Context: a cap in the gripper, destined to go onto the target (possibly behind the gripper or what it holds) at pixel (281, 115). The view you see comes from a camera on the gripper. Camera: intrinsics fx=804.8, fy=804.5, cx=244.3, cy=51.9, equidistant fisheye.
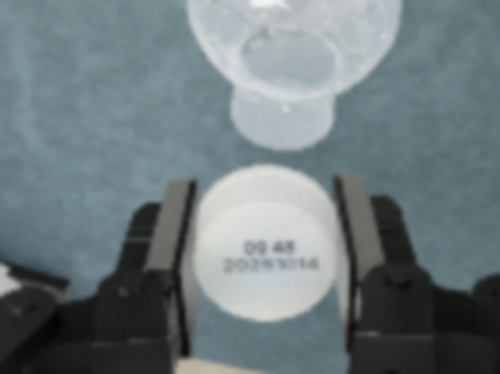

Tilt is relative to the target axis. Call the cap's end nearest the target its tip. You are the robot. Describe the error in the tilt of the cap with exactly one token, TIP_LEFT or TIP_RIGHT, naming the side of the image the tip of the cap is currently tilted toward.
TIP_LEFT

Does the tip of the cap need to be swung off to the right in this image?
Yes.

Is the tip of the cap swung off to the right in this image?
No.

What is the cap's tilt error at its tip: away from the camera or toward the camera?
The tip is off by 23° away from the camera.
